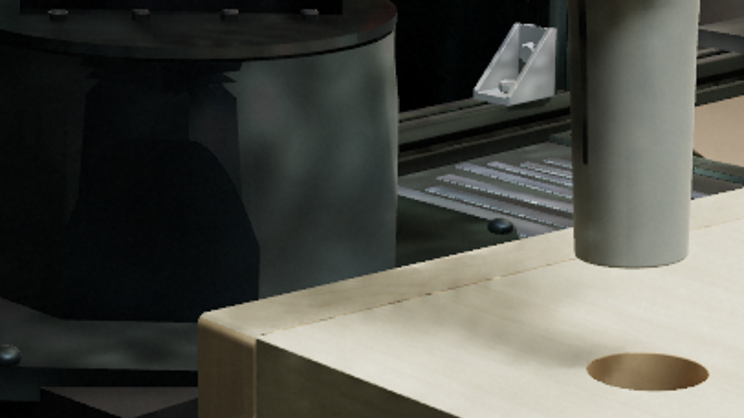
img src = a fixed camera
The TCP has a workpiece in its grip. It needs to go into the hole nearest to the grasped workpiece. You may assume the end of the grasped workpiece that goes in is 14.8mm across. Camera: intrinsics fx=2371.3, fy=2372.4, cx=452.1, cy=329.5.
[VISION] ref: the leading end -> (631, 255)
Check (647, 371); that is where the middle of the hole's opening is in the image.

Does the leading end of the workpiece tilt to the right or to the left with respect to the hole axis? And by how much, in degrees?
2° right

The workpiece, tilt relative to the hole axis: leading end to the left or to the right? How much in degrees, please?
2° right

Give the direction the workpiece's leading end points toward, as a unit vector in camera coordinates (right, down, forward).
[0.01, 0.96, 0.28]

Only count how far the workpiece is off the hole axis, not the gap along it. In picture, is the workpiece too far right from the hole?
No

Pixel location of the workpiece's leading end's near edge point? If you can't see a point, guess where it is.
(630, 269)

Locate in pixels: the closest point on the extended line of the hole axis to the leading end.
(652, 256)

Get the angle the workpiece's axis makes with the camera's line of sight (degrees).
76

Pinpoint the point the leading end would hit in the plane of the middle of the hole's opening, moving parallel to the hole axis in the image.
(626, 370)

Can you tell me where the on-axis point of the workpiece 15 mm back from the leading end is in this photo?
(632, 138)

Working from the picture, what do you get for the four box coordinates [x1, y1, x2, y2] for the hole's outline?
[587, 352, 708, 391]
